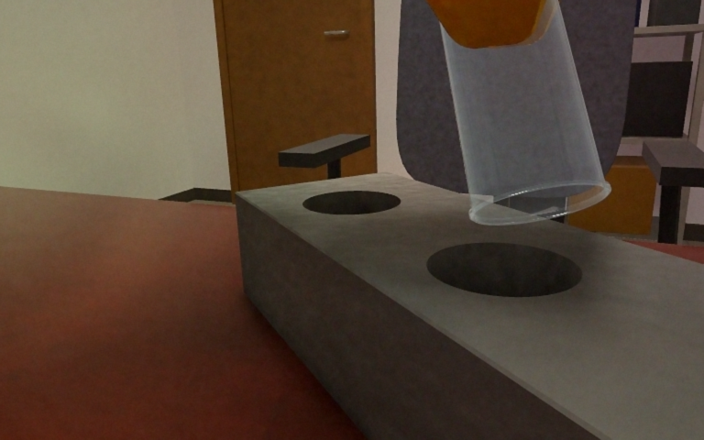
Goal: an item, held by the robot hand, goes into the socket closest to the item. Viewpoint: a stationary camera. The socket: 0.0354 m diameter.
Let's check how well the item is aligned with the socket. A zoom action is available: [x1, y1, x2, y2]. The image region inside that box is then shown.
[250, 0, 680, 430]
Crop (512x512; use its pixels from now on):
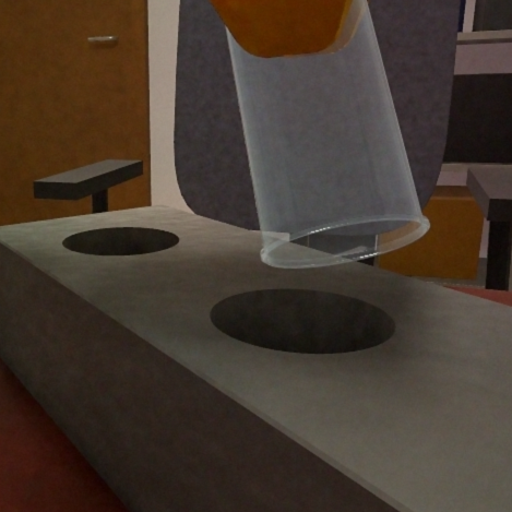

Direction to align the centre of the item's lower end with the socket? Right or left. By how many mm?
7 mm left

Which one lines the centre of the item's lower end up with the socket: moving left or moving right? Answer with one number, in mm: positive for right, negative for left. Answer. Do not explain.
-7

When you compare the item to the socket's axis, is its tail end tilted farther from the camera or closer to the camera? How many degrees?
1 degree farther

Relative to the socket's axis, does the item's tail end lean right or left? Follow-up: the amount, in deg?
15 degrees left

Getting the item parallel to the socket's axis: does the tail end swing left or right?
right

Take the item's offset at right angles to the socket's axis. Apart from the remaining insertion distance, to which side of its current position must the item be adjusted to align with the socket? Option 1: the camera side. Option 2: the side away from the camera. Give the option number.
1

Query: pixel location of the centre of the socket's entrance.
(299, 316)

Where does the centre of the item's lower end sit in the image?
(341, 243)

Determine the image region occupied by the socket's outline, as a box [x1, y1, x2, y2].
[209, 288, 395, 353]

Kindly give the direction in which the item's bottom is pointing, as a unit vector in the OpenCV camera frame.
[0.27, 0.95, 0.18]

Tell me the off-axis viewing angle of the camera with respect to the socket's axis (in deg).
69

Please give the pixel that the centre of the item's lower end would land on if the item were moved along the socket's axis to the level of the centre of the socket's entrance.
(337, 311)
